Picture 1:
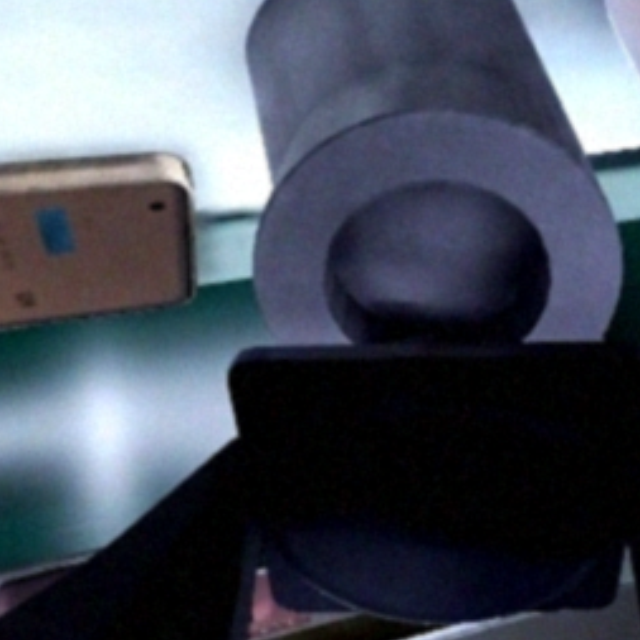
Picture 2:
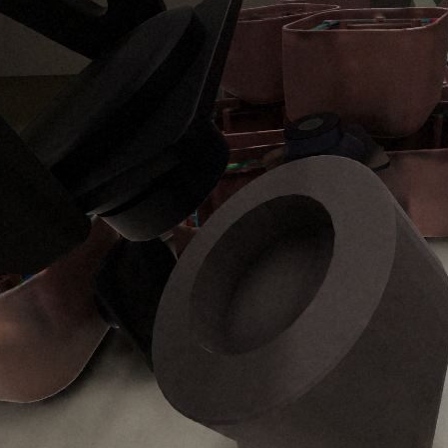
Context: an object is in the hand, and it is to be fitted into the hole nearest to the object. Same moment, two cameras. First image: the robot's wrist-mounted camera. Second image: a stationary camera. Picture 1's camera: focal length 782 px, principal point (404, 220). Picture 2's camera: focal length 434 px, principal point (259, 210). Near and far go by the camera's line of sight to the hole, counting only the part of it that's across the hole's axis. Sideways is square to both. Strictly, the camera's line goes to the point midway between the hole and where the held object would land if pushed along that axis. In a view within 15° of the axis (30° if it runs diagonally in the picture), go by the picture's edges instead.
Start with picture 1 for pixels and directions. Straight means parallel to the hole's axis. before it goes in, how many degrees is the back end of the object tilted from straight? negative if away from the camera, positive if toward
-4°
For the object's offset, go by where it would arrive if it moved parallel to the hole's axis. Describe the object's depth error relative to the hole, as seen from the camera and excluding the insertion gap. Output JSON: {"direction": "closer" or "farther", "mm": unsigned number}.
{"direction": "farther", "mm": 2.8}
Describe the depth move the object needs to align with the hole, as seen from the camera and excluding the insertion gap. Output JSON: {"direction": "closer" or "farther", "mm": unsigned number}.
{"direction": "closer", "mm": 2.8}
